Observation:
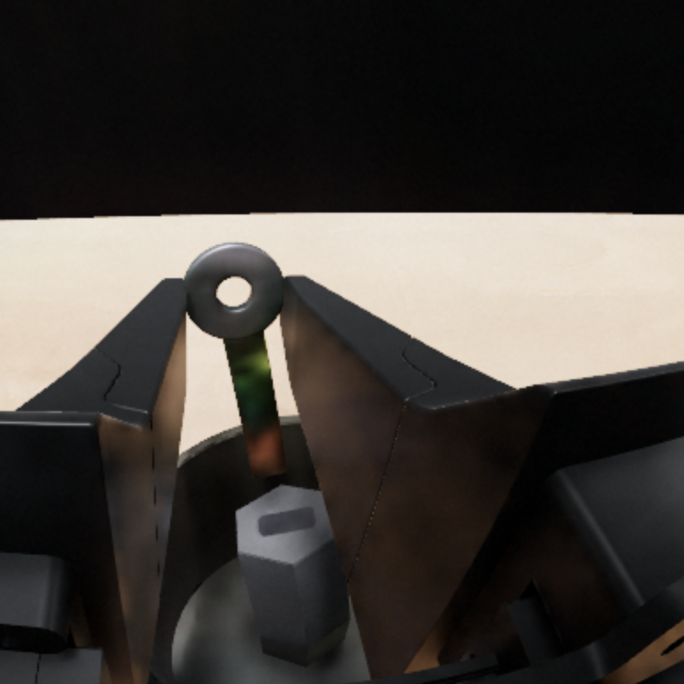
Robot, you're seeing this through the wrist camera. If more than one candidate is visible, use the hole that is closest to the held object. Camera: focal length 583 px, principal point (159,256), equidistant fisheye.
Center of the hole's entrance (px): (287,521)
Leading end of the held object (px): (270,475)
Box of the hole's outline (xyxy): [257, 507, 315, 536]
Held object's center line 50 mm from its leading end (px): (229,272)
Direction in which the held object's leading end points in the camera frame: [0.24, 0.92, 0.30]
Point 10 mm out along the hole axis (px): (281,491)
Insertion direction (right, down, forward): [0.25, 0.93, 0.29]
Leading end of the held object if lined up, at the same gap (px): (279,480)
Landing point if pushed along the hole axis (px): (278,515)

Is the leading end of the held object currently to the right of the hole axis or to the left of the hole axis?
Left

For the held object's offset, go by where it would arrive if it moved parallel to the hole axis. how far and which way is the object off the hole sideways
1.7 mm left

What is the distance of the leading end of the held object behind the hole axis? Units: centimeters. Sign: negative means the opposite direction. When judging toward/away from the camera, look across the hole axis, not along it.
0.26

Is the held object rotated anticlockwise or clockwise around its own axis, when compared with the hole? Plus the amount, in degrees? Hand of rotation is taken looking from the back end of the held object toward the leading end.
Anticlockwise, 4 degrees
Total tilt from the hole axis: 1 degree
